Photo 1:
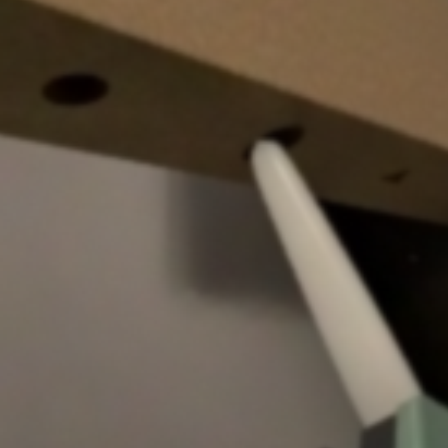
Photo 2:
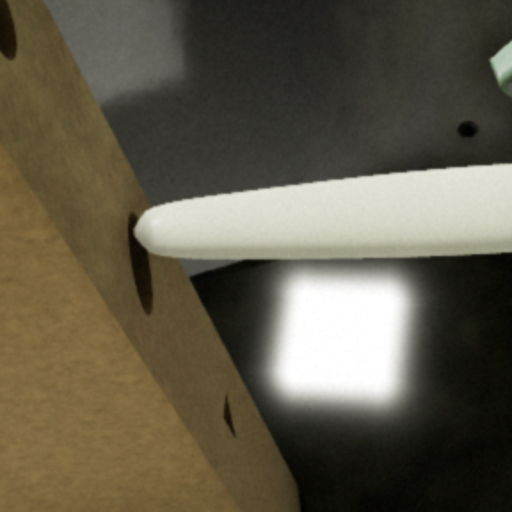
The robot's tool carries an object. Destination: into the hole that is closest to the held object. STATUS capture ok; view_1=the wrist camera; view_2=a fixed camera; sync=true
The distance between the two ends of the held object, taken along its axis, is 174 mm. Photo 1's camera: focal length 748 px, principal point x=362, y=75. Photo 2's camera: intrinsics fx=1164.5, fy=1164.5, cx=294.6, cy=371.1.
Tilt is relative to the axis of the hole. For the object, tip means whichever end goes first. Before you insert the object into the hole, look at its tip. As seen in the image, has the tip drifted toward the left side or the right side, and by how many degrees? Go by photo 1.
The left side, 14 degrees

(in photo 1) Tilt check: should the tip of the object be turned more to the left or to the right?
right

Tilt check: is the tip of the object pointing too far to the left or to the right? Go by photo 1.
left

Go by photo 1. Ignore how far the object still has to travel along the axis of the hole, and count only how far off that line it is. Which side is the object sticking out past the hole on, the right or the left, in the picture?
left

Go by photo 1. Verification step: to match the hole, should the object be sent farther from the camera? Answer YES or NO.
YES

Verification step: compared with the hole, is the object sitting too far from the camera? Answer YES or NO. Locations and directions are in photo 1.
NO

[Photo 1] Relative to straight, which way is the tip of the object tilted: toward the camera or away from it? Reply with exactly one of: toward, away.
toward
